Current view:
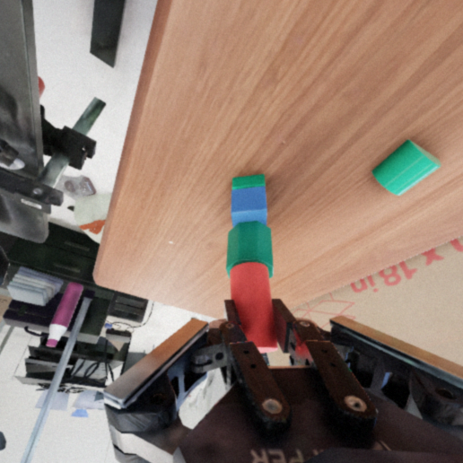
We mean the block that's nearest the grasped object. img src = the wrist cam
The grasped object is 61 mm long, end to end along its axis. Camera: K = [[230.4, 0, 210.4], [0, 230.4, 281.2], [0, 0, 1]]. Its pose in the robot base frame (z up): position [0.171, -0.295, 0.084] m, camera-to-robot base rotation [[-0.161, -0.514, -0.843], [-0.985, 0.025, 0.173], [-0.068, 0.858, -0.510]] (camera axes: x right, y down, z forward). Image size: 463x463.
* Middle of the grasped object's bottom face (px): [248, 271]
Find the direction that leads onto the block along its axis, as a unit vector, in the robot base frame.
[0.00, 0.00, -1.00]
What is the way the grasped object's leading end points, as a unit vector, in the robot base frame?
[0.12, 0.06, -0.99]
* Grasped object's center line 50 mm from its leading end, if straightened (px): [249, 332]
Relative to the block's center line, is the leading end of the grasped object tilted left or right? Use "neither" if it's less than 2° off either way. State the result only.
Left
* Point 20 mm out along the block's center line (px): [250, 294]
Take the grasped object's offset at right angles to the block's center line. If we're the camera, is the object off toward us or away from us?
toward us
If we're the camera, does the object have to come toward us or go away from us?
away from us
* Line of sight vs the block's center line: 57.0°
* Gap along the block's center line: 3 mm
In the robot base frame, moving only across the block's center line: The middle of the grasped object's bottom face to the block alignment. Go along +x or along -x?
-x
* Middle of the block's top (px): [249, 273]
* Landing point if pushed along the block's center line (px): [248, 267]
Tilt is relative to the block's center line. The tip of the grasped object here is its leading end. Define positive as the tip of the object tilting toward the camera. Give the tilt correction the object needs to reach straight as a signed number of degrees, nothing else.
-7.0
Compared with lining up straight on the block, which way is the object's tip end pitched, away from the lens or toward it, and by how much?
Toward the lens, 7.0°
